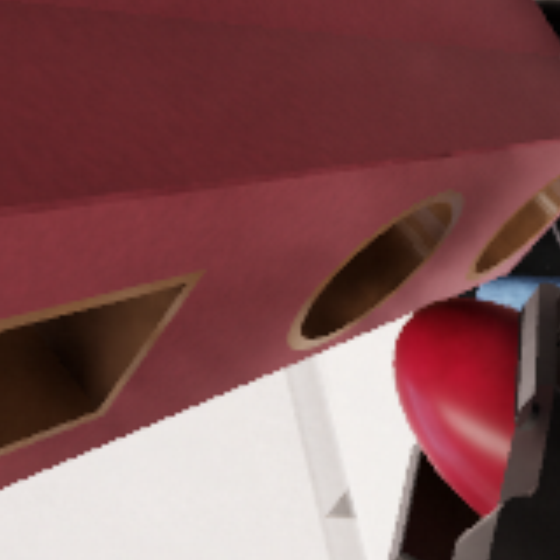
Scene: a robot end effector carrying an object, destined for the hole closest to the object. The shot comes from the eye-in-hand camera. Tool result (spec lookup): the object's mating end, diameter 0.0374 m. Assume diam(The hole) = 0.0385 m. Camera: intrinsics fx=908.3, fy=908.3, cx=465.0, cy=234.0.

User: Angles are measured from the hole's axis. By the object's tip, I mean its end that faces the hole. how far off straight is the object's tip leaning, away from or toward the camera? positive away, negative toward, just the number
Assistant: -8°

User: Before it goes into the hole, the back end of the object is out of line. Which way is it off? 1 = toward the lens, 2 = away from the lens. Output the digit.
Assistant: 2

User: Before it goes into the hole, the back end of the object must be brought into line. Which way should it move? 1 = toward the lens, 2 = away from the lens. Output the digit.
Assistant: 1

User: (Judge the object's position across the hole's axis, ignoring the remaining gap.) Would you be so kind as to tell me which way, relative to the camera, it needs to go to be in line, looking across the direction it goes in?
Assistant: Toward the camera

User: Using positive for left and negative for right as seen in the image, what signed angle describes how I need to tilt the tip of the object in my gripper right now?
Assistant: -6°
